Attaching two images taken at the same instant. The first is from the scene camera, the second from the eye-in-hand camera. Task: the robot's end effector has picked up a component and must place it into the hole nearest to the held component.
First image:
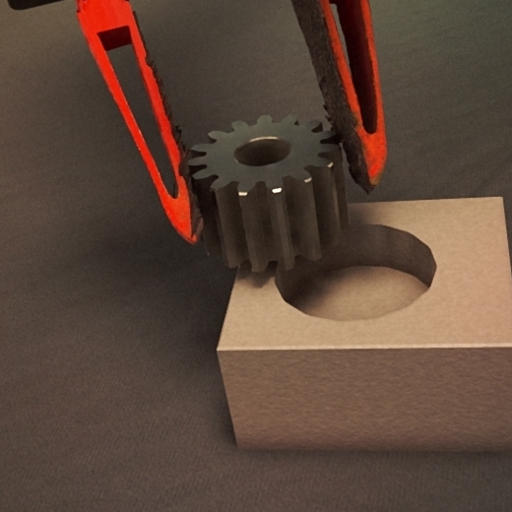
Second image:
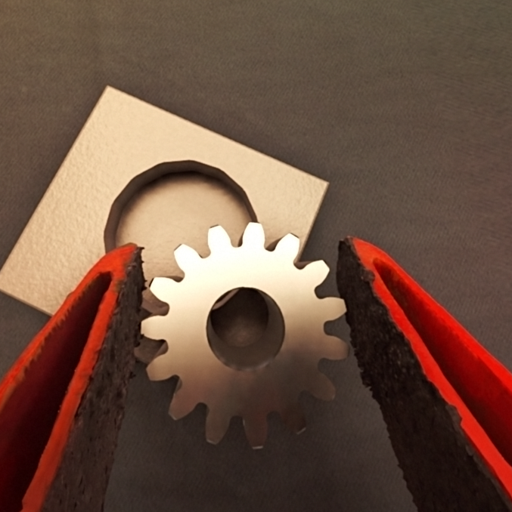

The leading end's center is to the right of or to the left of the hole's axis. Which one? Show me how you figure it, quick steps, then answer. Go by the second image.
Leading end at (239, 314), hole at (181, 234)
Gap along the axis ≈ 6.3 mm
Pushed straight in, it lands at (238, 311)
Its miss has a component of 57.0 px to the right
Scale that way ≈ 3.61 px/mm
Offset = 57.0 / 3.61 = 15.8 mm
=> Right
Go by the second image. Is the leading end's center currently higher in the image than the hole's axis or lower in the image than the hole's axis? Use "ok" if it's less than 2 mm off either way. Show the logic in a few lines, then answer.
Leading end at (239, 314), hole at (181, 234)
Gap along the axis ≈ 6.3 mm
Pushed straight in, it lands at (238, 311)
Its miss has a component of 77.0 px toward the bottom of the picture
Scale that way ≈ 3.75 px/mm
Offset = 77.0 / 3.75 = 20.5 mm
=> Lower
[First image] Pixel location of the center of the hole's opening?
(354, 269)
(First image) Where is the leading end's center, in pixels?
(274, 228)
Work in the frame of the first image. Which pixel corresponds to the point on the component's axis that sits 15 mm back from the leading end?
(267, 183)
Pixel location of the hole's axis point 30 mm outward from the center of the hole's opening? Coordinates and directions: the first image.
(343, 175)
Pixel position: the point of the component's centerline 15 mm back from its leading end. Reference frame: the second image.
(242, 321)
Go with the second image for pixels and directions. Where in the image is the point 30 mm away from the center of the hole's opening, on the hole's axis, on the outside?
(171, 225)
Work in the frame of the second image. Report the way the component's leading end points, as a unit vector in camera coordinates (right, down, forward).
[-0.02, 0.27, 0.96]
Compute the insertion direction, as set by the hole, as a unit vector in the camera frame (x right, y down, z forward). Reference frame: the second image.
[-0.03, 0.26, 0.96]
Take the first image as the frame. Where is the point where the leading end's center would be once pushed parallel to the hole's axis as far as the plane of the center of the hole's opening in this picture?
(277, 246)
